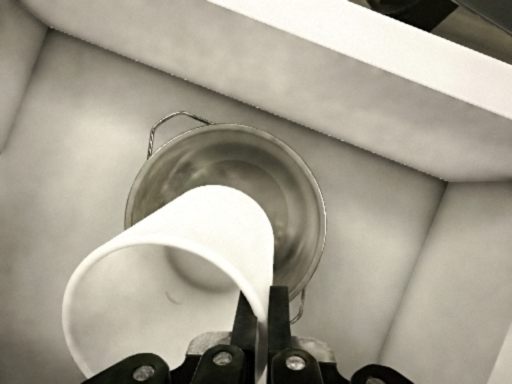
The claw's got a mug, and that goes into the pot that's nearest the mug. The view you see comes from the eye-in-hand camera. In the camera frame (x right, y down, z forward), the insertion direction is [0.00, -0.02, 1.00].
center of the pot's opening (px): [225, 224]
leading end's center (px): [217, 239]
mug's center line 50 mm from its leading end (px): [191, 285]
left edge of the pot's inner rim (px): [130, 225]
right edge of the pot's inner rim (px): [320, 224]
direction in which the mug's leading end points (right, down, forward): [0.11, -0.25, 0.96]
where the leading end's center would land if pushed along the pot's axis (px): [218, 237]
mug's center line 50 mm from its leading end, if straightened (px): [203, 258]
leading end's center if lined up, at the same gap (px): [224, 226]

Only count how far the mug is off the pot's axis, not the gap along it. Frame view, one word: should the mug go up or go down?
up

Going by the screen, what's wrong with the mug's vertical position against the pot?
It's low

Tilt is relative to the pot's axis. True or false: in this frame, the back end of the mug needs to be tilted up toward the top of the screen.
True

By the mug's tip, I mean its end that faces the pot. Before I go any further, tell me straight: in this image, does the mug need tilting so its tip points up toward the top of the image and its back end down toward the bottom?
No

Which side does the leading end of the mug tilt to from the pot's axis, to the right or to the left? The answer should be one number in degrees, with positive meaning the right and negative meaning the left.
6.5

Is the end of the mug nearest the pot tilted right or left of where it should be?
right

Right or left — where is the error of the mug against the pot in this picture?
Left

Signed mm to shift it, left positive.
-3.9 mm
